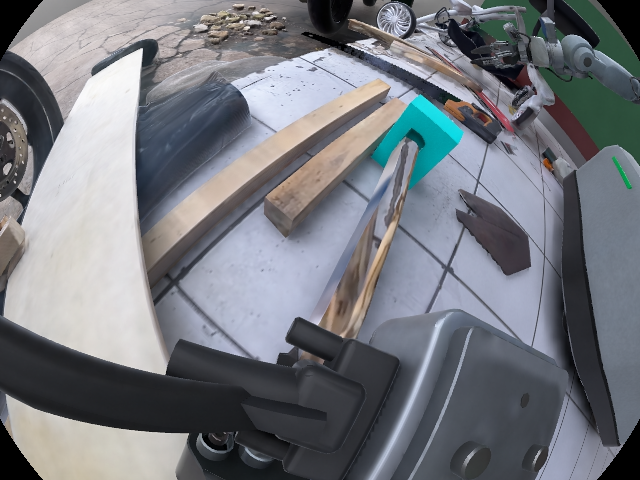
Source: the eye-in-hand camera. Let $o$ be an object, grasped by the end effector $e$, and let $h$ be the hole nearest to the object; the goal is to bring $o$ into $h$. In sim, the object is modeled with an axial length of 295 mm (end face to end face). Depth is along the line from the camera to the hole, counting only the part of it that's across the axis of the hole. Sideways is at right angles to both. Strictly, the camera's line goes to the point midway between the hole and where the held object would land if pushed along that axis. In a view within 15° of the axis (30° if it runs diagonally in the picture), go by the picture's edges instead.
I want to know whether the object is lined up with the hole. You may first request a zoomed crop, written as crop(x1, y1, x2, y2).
crop(300, 100, 460, 260)
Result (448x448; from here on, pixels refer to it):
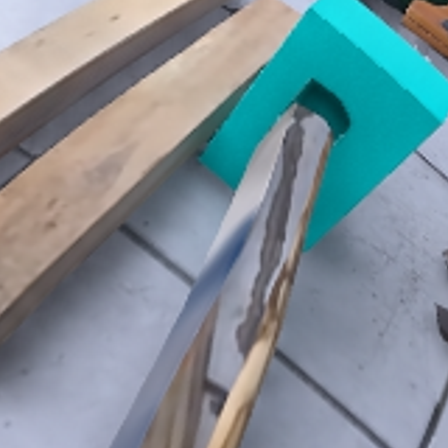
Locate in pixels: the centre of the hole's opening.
[310, 125]
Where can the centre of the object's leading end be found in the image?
[296, 139]
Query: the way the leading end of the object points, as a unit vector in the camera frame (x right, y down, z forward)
[0.42, -0.83, 0.35]
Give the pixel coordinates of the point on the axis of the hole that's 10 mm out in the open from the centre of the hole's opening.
[302, 135]
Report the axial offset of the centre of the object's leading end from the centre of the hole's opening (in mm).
14.9 mm
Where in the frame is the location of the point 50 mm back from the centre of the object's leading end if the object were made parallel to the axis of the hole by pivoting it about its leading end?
[242, 203]
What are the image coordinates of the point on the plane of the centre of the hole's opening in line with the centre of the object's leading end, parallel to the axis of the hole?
[309, 124]
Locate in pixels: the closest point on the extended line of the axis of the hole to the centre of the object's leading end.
[297, 140]
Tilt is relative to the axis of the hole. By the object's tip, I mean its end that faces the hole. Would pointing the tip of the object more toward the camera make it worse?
Yes
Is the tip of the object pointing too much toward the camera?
Yes
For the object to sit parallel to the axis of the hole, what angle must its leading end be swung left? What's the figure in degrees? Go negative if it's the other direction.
-13.5
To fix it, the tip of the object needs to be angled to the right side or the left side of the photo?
It needs to be angled to the right side.
